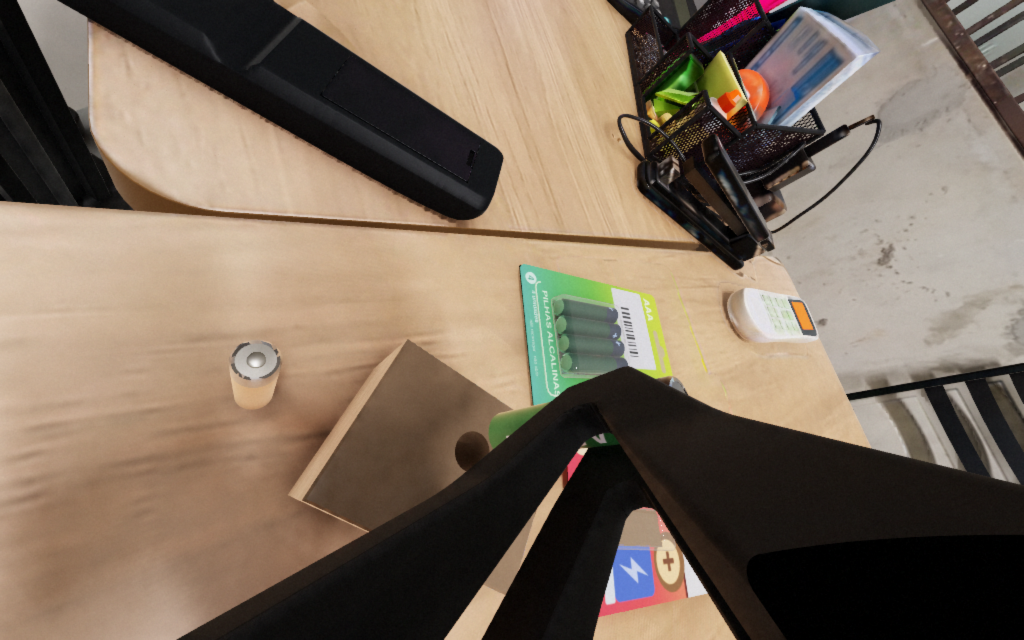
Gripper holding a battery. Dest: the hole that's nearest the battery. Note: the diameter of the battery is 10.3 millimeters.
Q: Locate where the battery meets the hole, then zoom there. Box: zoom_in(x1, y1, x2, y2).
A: zoom_in(380, 400, 560, 580)
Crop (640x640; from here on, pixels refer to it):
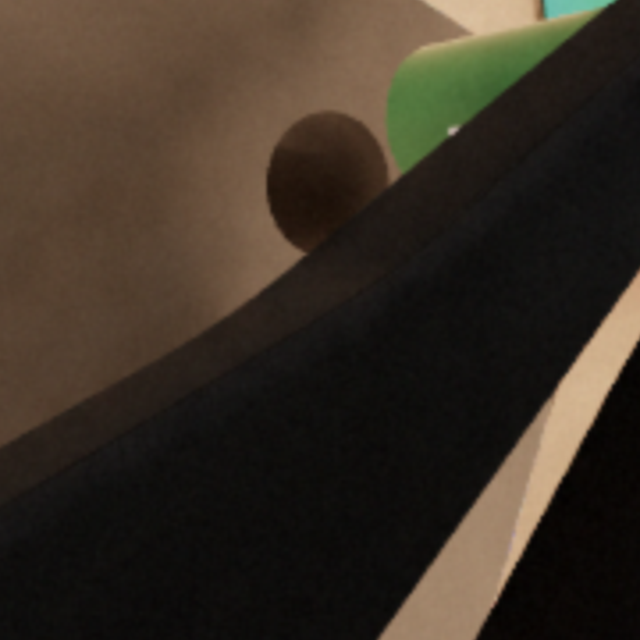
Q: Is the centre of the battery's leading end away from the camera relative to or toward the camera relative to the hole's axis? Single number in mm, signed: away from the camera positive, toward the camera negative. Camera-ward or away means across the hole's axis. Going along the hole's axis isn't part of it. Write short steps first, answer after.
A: Leading end at [435, 123], hole at [329, 183]
Gap along the axis ≈ 26.3 mm
Pushed straight in, it lands at [268, 153]
Its miss has a component of 57.7 px toward the camera
Scale that way ≈ 10.68 px/mm
Offset = 57.7 / 10.68 = 5.4 mm
So: -5.4
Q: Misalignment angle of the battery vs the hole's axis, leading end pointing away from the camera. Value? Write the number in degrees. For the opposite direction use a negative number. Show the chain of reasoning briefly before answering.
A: If it were straight, the battery would be seen about 33° from end-on
It's seen about 45° from end-on
Its back end leans 45 - 33 = 12° away from the camera, so its leading end points toward the camera
So: -12
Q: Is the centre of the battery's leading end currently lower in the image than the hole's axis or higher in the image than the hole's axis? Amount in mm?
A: Higher, 3.1 mm
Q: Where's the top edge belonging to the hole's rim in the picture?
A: [322, 111]
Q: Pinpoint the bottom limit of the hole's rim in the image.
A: [337, 257]
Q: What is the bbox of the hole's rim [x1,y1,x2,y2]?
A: [266, 111, 389, 257]
